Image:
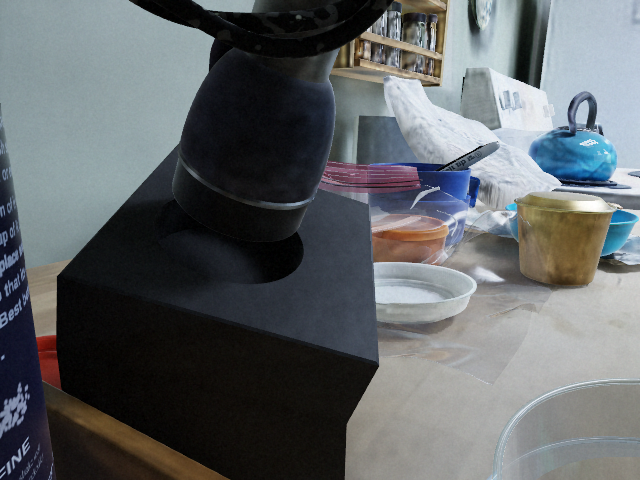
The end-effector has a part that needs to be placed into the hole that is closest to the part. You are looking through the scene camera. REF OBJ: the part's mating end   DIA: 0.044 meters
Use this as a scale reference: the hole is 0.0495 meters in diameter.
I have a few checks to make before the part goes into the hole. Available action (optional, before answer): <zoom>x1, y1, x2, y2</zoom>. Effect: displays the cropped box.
<zoom>50, 0, 430, 380</zoom>
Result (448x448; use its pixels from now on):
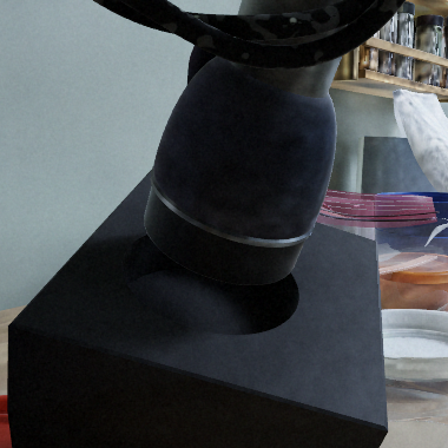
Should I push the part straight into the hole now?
No. Tilt the part's rear end 4° left, pivoting on its leading end. Shift the part 3 mm toward the camera. Then guide it straight in.
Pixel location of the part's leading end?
x=222, y=239
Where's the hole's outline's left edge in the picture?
x=123, y=253
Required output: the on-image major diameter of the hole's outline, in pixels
181 px
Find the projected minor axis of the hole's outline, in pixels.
100 px
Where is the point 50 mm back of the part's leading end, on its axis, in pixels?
x=282, y=58
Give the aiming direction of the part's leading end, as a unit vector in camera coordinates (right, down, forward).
[-0.36, 0.79, 0.50]
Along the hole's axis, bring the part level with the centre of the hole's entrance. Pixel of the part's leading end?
x=214, y=269
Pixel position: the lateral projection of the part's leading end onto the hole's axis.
x=222, y=244
